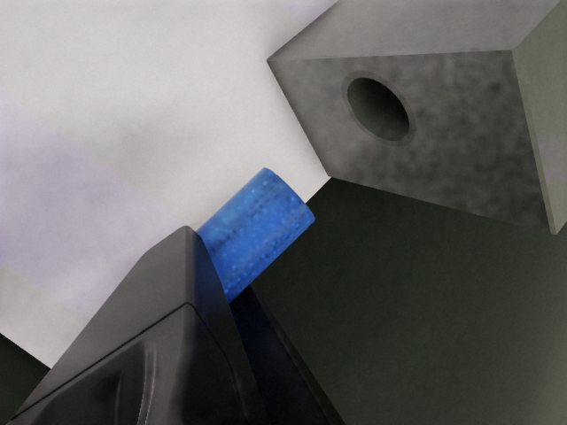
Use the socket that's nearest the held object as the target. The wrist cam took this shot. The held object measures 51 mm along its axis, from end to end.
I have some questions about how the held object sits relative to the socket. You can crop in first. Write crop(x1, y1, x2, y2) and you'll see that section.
crop(180, 10, 450, 280)
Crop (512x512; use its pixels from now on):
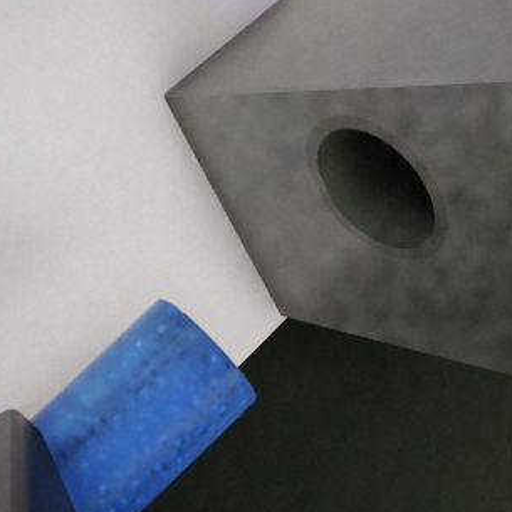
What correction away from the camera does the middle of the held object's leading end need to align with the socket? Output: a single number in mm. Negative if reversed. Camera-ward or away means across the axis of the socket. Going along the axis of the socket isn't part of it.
0
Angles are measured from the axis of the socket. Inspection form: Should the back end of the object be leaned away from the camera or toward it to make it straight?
The back end should be leaned 12.6° toward the camera.
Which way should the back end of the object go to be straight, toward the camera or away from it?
Toward the camera, by 12.6°.
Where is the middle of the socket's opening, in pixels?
[373, 191]
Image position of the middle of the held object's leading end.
[211, 344]
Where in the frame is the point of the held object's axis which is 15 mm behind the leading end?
[107, 444]
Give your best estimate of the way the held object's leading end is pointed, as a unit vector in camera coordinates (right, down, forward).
[0.72, -0.69, 0.09]
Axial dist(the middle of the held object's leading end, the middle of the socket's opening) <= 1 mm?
No
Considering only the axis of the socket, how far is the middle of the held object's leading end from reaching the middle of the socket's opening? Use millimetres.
27 mm
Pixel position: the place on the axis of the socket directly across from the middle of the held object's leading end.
[213, 346]
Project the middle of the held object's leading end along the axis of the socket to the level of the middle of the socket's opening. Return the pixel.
[372, 189]
